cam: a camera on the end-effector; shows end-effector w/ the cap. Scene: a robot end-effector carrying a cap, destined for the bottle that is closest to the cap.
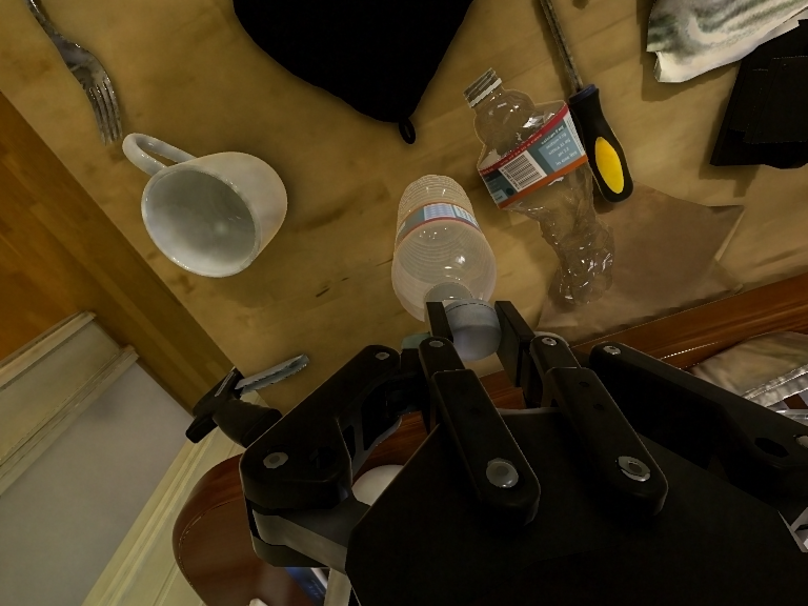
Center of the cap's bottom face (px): (466, 318)
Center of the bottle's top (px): (450, 319)
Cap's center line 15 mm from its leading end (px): (472, 344)
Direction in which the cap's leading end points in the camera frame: [-0.05, -0.70, 0.71]
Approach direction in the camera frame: [0.02, -0.50, 0.87]
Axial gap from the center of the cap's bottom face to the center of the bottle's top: 13 mm
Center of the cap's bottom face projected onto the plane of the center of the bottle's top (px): (463, 304)

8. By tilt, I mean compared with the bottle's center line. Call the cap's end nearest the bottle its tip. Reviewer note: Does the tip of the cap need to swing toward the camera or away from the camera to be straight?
The tip needs to swing 15° away from the camera.

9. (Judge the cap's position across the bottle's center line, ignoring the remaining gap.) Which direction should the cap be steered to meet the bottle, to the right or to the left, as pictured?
It should be steered to the left.

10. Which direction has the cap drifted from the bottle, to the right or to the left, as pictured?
It has drifted to the right.

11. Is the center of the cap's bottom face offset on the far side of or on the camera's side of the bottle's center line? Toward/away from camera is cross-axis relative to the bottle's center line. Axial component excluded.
Camera's side

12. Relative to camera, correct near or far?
Far

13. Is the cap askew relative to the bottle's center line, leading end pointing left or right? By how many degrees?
Left, 1 degree
